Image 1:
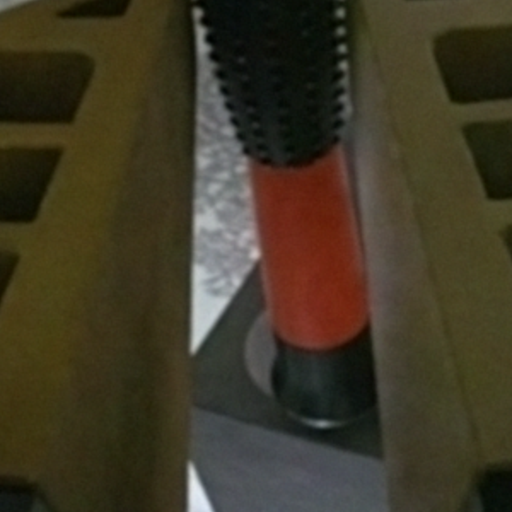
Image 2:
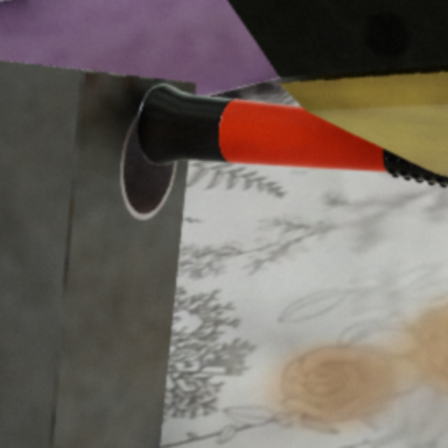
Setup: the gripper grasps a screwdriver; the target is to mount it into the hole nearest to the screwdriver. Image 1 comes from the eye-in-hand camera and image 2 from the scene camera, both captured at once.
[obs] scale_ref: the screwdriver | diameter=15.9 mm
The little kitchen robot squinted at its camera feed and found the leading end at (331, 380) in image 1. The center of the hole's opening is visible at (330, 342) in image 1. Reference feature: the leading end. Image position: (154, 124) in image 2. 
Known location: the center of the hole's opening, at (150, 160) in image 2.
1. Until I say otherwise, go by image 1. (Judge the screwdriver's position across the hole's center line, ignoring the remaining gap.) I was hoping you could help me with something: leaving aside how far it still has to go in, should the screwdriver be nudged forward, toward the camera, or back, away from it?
back
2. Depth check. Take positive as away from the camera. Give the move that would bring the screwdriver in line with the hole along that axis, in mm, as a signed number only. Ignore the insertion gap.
+8
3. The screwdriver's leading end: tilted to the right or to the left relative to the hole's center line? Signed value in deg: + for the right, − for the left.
-2
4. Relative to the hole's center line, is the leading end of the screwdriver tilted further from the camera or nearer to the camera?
Further
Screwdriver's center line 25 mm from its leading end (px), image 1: (312, 271)
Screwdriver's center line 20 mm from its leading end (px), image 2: (247, 132)
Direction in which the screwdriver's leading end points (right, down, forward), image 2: [-0.93, -0.11, 0.35]
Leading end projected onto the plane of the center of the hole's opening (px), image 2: (145, 122)
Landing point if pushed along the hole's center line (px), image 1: (333, 389)
